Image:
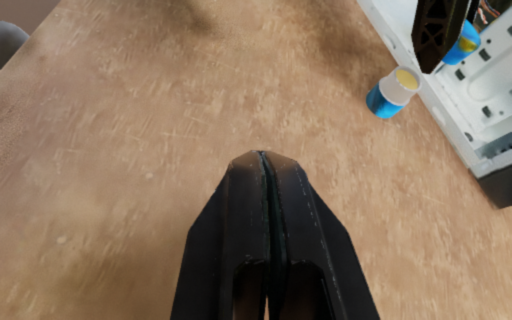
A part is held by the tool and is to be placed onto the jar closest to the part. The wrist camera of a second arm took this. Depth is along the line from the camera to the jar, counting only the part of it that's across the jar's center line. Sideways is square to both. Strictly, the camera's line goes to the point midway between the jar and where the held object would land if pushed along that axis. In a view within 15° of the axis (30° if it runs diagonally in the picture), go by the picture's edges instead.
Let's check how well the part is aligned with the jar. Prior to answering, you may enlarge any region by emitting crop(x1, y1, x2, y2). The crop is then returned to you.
crop(370, 0, 490, 120)
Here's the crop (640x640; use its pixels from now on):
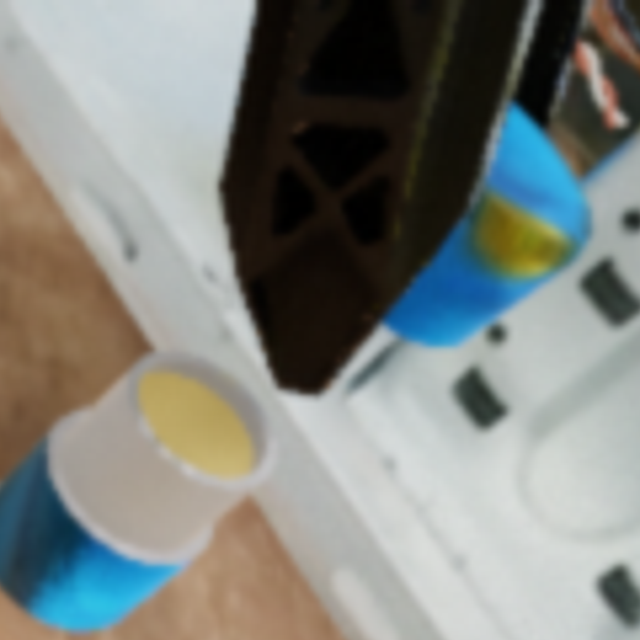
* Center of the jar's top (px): [202, 418]
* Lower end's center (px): [377, 255]
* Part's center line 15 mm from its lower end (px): [479, 173]
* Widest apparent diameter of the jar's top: 173 px
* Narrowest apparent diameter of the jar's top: 105 px
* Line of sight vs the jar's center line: 57°
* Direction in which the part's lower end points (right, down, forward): [-0.40, 0.42, 0.81]
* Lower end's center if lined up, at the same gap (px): [376, 257]
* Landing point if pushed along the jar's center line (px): [204, 416]
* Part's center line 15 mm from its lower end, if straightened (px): [468, 171]
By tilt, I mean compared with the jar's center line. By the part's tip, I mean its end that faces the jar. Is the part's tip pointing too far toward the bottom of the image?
No
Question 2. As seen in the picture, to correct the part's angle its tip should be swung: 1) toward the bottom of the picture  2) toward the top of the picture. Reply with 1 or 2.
1
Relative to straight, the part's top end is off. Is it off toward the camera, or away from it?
away
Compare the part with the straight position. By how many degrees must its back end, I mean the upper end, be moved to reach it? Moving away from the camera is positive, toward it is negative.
-7°
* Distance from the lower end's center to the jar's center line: 0.6 mm
